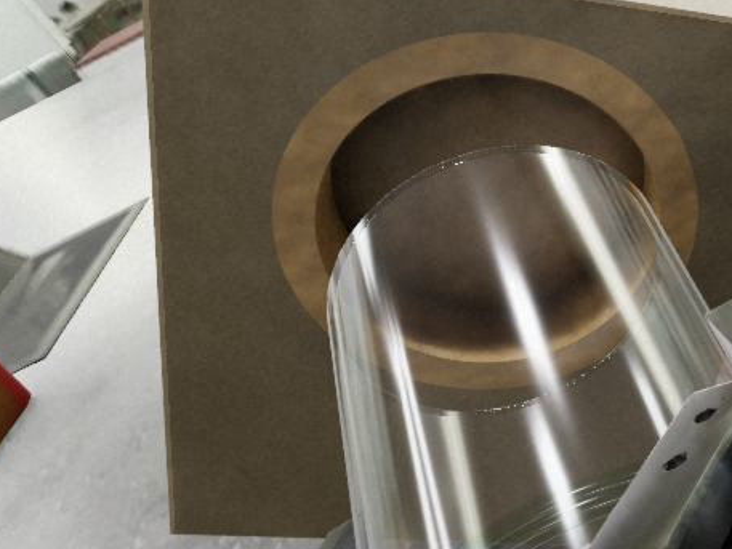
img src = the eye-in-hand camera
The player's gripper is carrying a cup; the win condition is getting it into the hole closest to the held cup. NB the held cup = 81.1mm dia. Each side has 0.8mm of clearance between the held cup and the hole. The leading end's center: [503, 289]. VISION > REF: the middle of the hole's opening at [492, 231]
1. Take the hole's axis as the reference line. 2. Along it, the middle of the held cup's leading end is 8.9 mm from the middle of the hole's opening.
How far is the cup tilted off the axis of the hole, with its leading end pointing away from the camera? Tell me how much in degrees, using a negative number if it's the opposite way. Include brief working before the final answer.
If it were straight, the cup would be seen about 37° from end-on
It's seen about 41° from end-on
Its back end leans 41 - 37 = 4° away from the camera, so its leading end points towards the camera
Answer: -4
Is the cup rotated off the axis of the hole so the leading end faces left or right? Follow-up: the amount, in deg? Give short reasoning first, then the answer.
Leading end at [503, 289]
50 mm back along its center line: [558, 450]
If it were straight, that would be at [507, 448]
The difference has a component of 51.6 px right
At about 5.24 px/mm, that's 51.6 / 5.24 = 9.8 mm
Its back end leans asin(9.8 / 50) = 11° that way, so its leading end points left
Answer: 11 degrees left
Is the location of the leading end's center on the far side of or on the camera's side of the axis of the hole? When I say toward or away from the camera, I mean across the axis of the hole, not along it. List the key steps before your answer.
Leading end at [503, 289], hole at [492, 231]
Gap along the axis ≈ 8.9 mm
Pushed straight in, it lands at [502, 267]
Its miss has a component of 36.5 px away from the camera
Scale that way ≈ 3.36 px/mm
Offset = 36.5 / 3.36 = 10.9 mm
Answer: far side
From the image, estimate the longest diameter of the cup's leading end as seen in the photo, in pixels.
343
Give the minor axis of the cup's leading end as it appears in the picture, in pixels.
257
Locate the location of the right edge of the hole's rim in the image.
[660, 226]
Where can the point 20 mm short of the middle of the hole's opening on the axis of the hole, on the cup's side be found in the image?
[492, 280]
